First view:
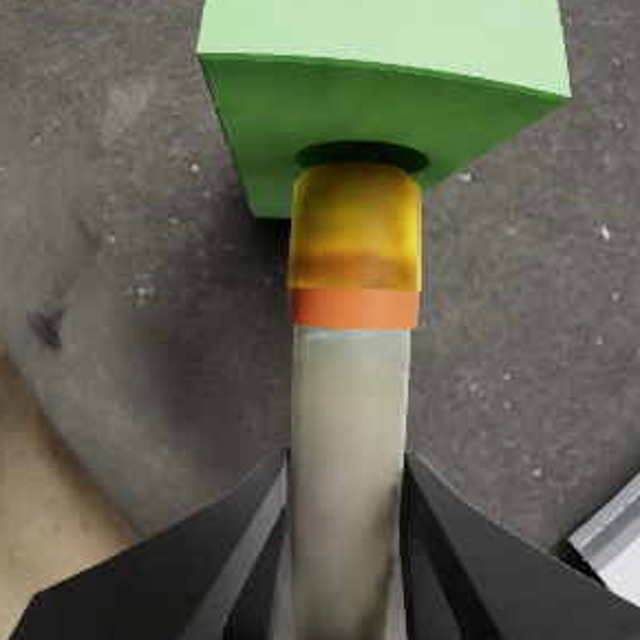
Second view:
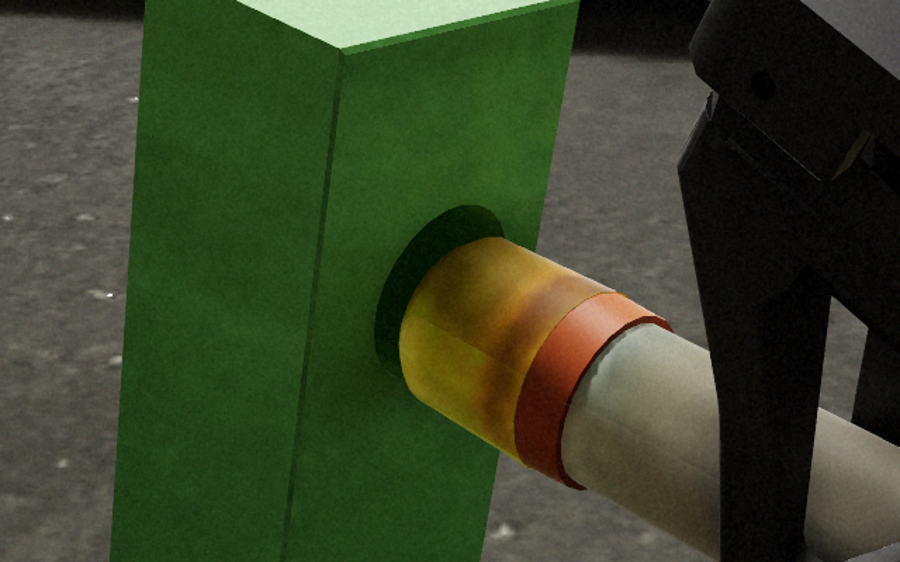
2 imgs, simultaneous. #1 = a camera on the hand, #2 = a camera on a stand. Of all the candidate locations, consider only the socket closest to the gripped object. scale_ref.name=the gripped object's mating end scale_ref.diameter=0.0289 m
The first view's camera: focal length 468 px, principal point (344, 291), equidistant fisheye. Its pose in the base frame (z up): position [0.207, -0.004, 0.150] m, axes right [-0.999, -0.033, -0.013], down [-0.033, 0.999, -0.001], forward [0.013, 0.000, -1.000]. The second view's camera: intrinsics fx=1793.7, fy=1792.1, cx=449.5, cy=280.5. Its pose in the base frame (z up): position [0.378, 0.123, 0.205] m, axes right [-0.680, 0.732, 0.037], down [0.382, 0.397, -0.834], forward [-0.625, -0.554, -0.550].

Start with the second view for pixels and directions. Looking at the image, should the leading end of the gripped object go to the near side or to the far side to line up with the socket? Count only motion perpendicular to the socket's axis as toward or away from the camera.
Near side
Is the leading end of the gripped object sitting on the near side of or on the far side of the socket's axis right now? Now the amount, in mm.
Far side, 0.7 mm
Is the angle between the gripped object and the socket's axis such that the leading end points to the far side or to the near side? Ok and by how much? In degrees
Far side, 0.6°
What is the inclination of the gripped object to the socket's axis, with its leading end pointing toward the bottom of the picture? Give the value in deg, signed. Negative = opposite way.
0.4
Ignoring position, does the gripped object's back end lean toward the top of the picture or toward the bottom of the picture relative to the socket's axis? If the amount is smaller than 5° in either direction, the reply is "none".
none
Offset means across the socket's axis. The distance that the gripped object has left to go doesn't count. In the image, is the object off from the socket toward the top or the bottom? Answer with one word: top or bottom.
bottom
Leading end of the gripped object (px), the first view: (357, 176)
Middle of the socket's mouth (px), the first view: (361, 161)
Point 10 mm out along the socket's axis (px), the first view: (360, 205)
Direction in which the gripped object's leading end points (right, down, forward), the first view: [0.04, -1.00, 0.01]
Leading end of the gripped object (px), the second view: (451, 313)
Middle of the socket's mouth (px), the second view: (442, 293)
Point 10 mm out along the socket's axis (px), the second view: (489, 320)
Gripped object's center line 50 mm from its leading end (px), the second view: (713, 455)
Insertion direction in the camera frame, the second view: [-0.73, -0.40, 0.55]
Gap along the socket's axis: 2.9 mm
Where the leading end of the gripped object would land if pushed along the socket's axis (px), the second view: (438, 305)
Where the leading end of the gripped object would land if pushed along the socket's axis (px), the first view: (358, 163)
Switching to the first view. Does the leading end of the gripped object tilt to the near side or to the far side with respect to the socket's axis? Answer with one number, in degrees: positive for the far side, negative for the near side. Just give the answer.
0.7
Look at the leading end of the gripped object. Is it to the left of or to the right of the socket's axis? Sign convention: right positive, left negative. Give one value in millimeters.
-0.8
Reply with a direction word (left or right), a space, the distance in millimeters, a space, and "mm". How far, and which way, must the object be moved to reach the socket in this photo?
right 0.8 mm
